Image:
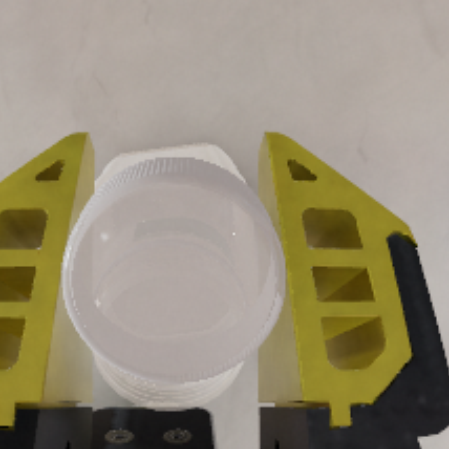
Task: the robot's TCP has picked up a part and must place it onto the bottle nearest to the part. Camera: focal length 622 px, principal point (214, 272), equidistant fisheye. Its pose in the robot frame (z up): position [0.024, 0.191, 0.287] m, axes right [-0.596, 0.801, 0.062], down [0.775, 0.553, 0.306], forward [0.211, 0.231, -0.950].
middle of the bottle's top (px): (169, 344)
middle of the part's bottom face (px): (174, 258)
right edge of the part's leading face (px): (276, 259)
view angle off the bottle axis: 24°
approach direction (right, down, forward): [-0.06, -0.31, 0.95]
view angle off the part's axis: 19°
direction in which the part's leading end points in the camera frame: [-0.05, -0.35, 0.94]
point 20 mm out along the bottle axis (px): (168, 385)
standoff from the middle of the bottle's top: 12 mm
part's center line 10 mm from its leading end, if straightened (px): (174, 273)
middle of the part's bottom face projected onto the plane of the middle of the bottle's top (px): (174, 242)
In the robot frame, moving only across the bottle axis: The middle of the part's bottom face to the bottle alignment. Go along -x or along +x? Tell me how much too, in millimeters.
20 mm +x
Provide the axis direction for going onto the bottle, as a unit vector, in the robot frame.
[0.00, 0.00, -1.00]
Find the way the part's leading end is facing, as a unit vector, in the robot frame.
[-0.04, -0.01, -1.00]
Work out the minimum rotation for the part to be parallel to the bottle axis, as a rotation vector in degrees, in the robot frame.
[1, -2, 0]
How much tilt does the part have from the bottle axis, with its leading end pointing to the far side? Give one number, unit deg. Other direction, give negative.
-2
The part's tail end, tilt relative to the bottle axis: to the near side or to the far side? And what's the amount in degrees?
2° to the far side
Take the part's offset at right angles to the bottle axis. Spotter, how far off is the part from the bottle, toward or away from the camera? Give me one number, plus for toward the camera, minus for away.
+24 mm
